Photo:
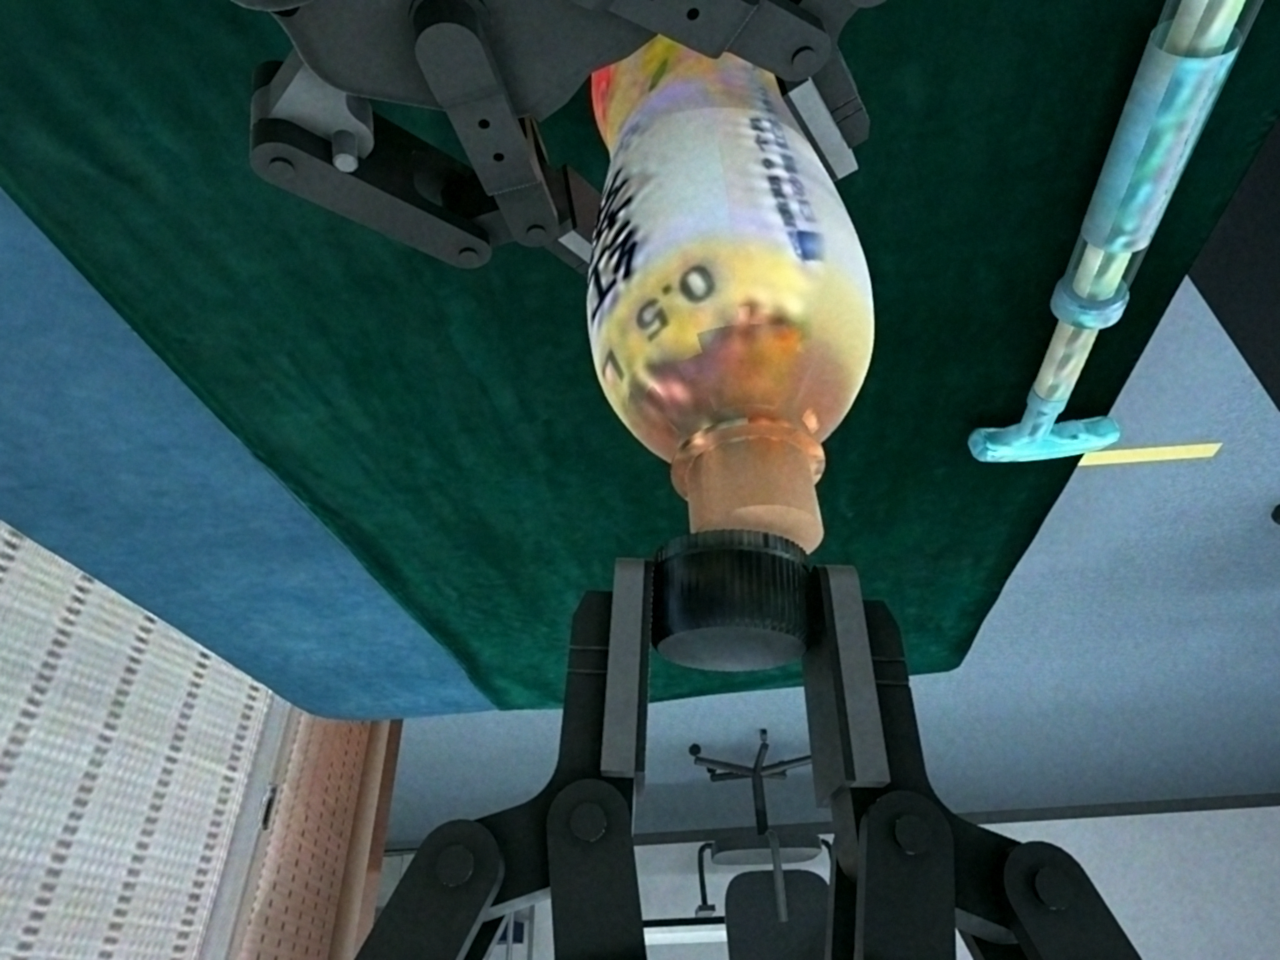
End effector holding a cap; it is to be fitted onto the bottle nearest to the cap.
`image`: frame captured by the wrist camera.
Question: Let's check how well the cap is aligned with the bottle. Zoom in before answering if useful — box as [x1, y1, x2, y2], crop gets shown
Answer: [560, 440, 880, 760]
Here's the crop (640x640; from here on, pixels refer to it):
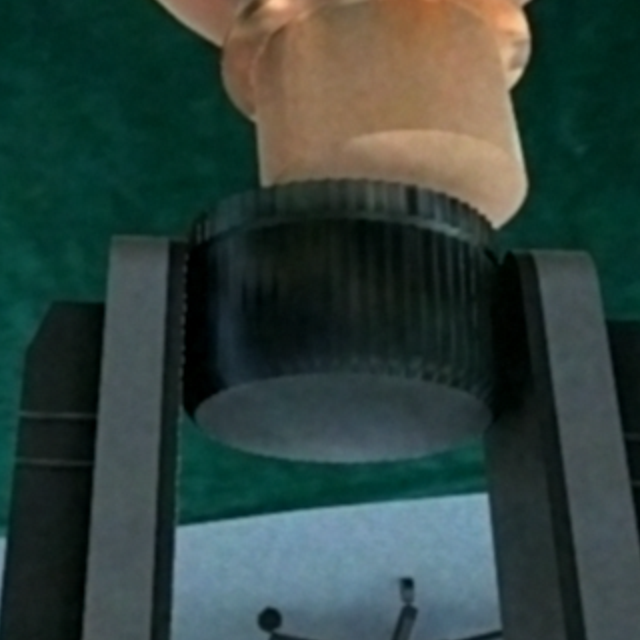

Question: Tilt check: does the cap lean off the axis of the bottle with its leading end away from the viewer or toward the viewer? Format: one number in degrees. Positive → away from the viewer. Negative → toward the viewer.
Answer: -4

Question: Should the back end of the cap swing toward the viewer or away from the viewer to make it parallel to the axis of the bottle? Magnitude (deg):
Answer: Toward, 4 deg

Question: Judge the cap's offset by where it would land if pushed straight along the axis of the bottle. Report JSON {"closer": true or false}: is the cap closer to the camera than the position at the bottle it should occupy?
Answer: {"closer": false}

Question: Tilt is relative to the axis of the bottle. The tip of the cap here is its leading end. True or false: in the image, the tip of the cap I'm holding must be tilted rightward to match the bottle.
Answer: False
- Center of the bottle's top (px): (394, 201)
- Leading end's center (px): (337, 246)
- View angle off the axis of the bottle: 60 deg
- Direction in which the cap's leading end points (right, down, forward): [0.04, -0.87, 0.50]
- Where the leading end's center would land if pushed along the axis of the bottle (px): (335, 222)
